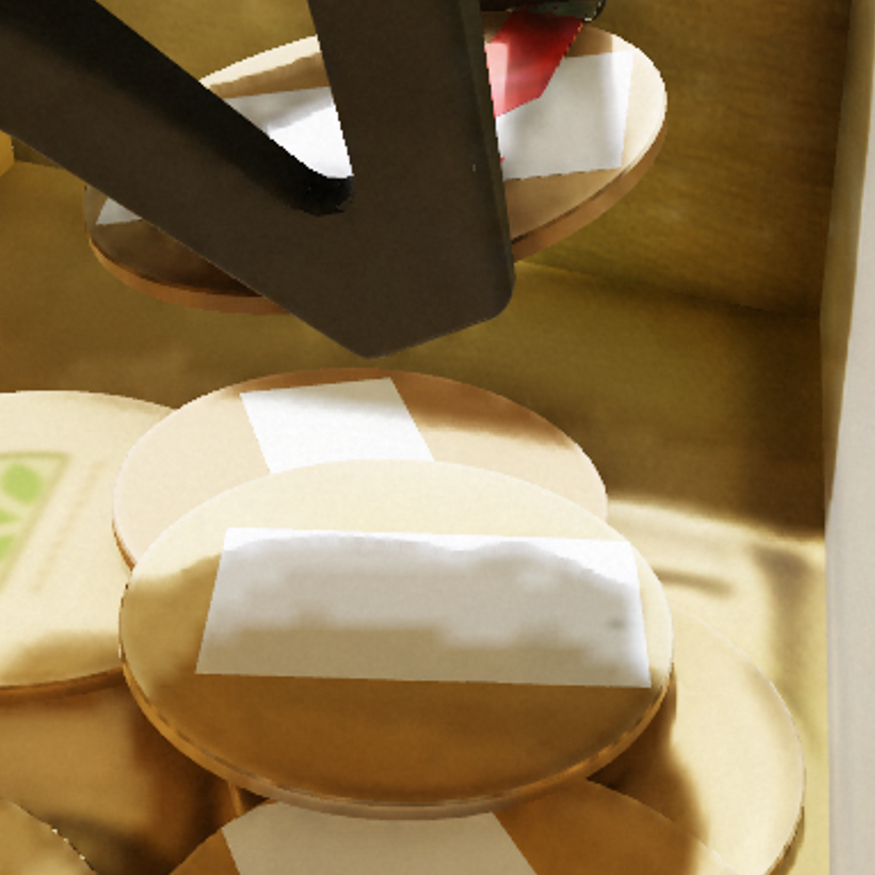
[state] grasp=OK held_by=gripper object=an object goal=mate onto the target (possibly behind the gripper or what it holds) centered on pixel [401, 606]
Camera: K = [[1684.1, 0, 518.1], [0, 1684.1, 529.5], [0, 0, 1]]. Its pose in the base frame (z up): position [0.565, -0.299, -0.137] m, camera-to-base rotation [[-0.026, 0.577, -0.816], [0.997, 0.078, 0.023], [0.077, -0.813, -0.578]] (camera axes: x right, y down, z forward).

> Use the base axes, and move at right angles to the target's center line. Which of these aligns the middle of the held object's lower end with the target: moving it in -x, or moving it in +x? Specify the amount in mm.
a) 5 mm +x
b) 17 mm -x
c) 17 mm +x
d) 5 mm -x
c

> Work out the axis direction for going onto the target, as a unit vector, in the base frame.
[0.00, 0.00, -1.00]

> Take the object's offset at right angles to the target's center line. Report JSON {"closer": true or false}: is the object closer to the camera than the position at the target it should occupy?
{"closer": false}

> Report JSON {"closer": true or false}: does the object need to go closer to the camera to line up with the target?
{"closer": true}

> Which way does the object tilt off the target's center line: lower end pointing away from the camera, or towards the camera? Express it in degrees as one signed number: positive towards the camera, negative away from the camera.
-3

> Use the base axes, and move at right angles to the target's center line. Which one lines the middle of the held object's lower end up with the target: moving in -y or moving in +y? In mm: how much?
+y, 5 mm

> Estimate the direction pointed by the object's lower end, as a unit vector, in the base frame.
[-0.07, 0.24, -0.97]

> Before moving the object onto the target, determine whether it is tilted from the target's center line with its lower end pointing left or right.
right

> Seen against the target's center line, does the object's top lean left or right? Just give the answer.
left

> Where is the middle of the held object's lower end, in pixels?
(375, 153)

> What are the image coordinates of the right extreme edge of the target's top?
(676, 615)

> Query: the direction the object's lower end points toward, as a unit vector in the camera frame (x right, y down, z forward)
[0.17, 0.77, 0.62]

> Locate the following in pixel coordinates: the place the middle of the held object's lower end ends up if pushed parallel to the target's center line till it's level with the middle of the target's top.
(364, 508)

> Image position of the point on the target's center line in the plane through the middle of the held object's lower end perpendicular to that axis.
(418, 234)
